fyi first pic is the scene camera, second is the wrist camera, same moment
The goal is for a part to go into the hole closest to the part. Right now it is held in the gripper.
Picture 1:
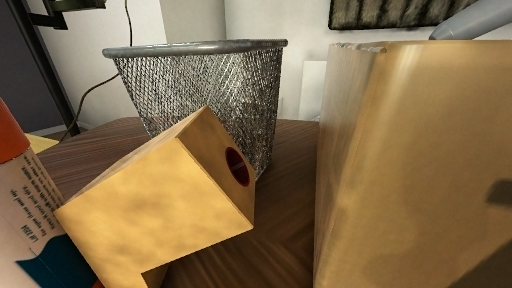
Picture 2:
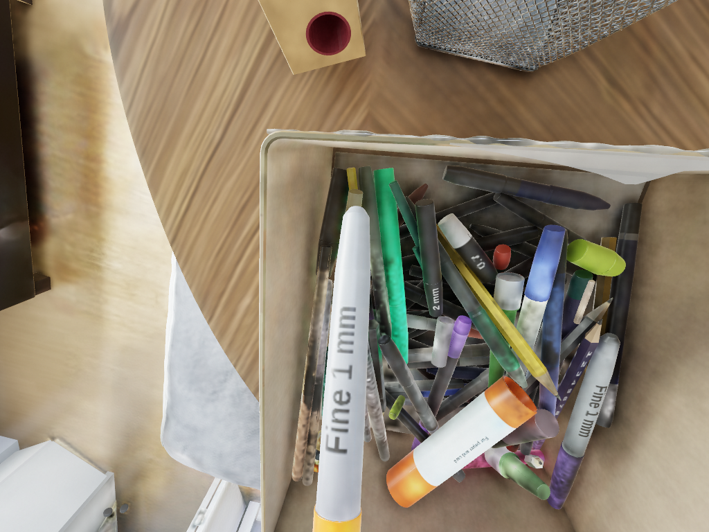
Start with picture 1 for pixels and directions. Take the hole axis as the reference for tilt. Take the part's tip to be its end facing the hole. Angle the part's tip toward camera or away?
toward

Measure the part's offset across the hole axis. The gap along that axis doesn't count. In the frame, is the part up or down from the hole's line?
It's up from the line in the frame.

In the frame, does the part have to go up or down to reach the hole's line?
It has to go down in the frame.

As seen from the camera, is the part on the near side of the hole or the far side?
far
